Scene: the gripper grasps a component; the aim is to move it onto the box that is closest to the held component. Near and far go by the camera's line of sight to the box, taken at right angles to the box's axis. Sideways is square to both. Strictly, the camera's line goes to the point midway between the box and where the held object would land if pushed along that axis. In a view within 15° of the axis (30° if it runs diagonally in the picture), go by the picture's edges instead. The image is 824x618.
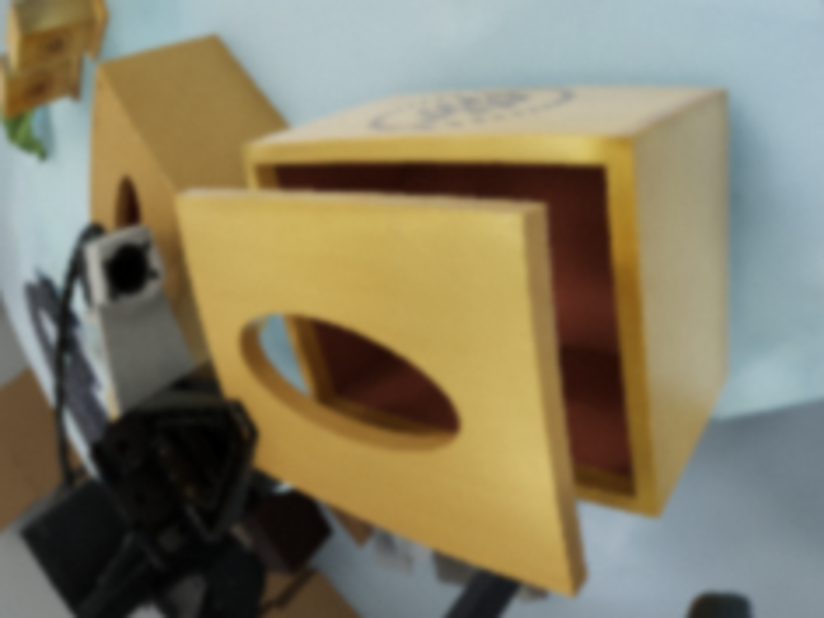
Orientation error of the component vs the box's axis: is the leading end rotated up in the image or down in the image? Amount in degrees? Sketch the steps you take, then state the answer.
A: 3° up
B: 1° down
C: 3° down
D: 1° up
Leading end at (351, 369)
10 mm back along its center line: (327, 385)
If it were straight, that would be at (328, 387)
The difference has a component of 2.1 px up in the image
At about 3.62 px/mm, that's 2.1 / 3.62 = 0.6 mm
Its tail end leans asin(0.6 / 10) = 3° that way, so its leading end points down in the image
Final answer: C
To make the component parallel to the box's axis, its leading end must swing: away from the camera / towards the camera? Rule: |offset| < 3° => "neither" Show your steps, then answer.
Leading end at (351, 369)
10 mm back along its center line: (327, 385)
If it were straight, that would be at (328, 387)
The difference has a component of 0.7 px towards the camera
At about 1.65 px/mm, that's 0.7 / 1.65 = 0.4 mm
Its tail end leans asin(0.4 / 10) = 2° that way, so its leading end points away from the camera
Final answer: neither
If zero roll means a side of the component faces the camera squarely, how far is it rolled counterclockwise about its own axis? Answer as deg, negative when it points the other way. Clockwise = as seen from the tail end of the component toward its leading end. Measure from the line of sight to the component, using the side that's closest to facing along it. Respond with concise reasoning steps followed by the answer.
Across its leading end, its midline runs from (317, 190) to (392, 509)
Square to the camera, that would run from (268, 213) to (449, 515)
So it's rolled about 31° clockwise
Final answer: -31
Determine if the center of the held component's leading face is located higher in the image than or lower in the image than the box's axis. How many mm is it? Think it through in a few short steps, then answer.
Leading end at (351, 369), box at (414, 322)
Gap along the axis ≈ 30.1 mm
Pushed straight on, it lands at (414, 321)
Its miss has a component of 0.7 px up in the image
Scale that way ≈ 3.13 px/mm
Offset = 0.7 / 3.13 = 0.2 mm
Final answer: higher, 0.2 mm
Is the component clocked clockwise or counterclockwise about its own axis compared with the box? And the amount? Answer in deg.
0°
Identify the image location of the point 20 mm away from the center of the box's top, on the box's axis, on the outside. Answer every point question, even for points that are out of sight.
(374, 353)
